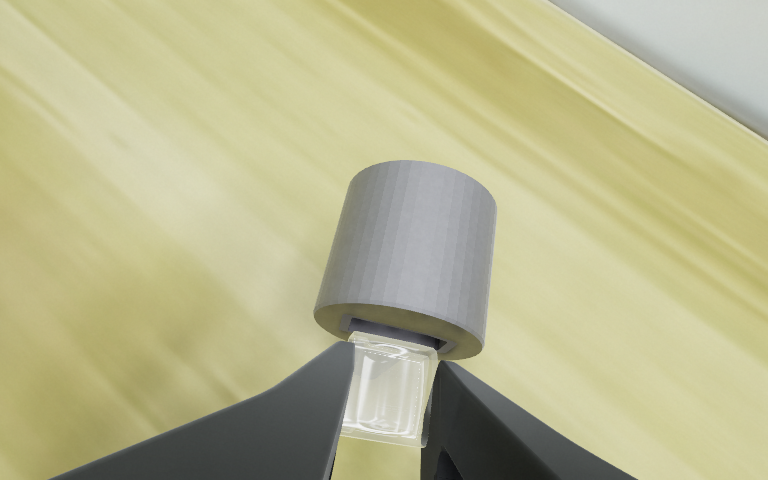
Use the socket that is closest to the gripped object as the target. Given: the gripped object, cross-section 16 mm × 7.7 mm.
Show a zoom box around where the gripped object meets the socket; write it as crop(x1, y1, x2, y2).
crop(270, 220, 470, 420)
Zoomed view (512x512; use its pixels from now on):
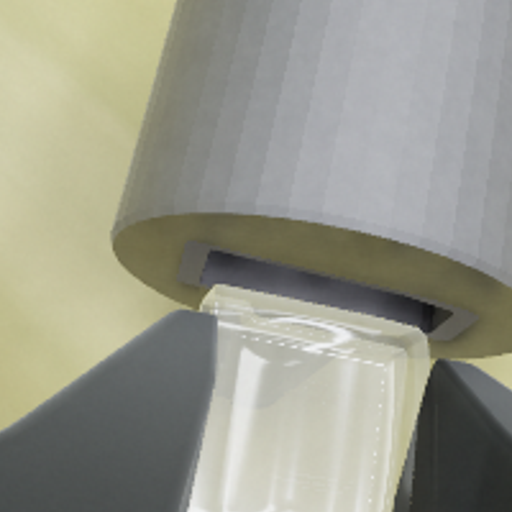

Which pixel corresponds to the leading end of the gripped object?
(315, 311)

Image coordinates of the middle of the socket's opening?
(323, 295)

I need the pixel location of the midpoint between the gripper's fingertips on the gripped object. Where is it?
(305, 418)

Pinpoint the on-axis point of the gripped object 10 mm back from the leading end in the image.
(295, 459)

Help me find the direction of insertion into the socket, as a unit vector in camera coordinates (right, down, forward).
[0.19, -0.87, 0.45]

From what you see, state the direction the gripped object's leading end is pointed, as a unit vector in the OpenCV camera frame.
[0.14, -0.89, 0.43]

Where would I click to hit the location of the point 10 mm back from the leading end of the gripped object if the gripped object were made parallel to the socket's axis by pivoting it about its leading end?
(287, 457)

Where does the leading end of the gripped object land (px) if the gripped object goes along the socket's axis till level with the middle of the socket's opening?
(319, 288)

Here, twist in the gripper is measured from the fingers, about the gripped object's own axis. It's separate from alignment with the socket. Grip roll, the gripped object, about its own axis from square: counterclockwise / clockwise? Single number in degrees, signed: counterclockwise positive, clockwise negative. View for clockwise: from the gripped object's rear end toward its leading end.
-6

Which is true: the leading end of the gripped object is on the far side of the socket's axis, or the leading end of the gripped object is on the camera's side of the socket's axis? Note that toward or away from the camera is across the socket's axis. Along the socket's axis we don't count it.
Camera's side

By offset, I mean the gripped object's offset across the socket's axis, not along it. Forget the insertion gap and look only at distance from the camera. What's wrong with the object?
Too close to the camera.

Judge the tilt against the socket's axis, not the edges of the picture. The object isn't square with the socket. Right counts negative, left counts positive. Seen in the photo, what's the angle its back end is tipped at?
-3°

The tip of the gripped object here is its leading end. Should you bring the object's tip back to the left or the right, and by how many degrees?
The right, 3°

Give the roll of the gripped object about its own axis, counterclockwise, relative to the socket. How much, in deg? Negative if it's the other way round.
-5

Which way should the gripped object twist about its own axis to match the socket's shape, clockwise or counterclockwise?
Counterclockwise
